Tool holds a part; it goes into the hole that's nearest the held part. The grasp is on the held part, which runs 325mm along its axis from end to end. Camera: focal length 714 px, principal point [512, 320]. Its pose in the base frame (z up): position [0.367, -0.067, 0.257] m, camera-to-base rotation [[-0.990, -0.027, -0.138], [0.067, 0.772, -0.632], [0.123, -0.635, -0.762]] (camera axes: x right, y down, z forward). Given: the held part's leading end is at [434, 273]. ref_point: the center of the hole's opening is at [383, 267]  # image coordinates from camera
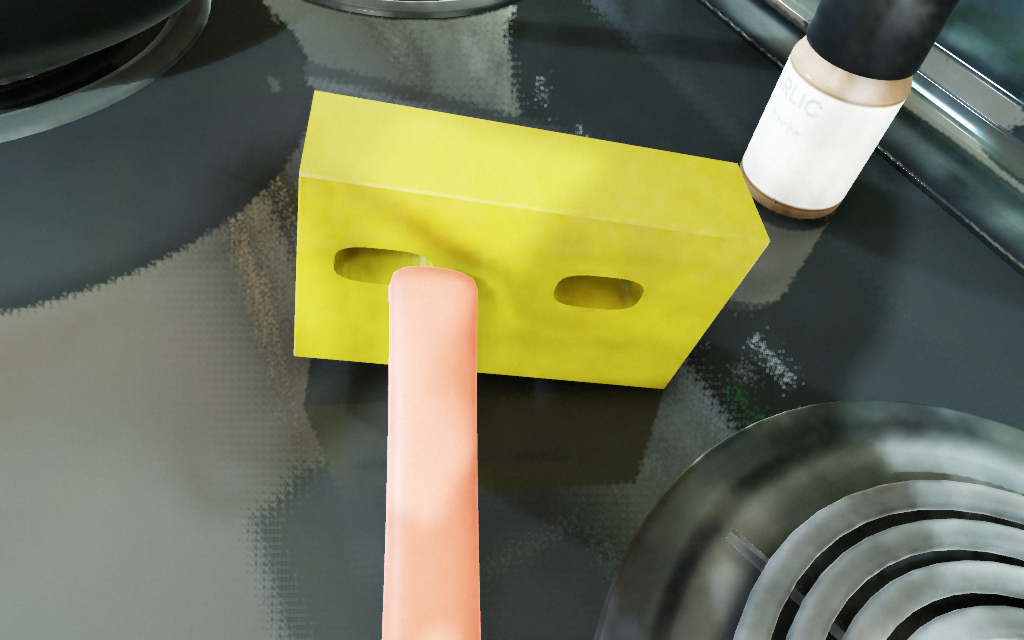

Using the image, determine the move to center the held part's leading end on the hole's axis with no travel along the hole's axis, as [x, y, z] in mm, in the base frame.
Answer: [11.9, 0.0, -4.4]
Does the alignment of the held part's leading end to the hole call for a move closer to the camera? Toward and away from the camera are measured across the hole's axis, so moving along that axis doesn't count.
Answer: No
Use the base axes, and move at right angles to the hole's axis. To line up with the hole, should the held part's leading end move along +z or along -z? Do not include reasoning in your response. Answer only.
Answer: -z
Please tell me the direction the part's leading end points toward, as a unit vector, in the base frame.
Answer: [-0.01, -1.00, -0.06]
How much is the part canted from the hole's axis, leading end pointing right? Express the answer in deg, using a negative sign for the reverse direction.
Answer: 0
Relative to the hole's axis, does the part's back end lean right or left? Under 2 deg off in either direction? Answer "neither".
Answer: neither
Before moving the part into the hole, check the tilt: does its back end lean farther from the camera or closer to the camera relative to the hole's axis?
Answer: Closer
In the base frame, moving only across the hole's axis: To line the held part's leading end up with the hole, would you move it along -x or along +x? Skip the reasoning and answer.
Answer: +x
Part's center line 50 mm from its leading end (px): [432, 459]
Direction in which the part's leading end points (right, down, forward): [-0.07, -0.73, 0.68]
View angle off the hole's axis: 46 deg
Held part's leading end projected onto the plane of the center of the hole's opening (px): [434, 256]
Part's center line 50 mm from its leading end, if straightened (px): [433, 467]
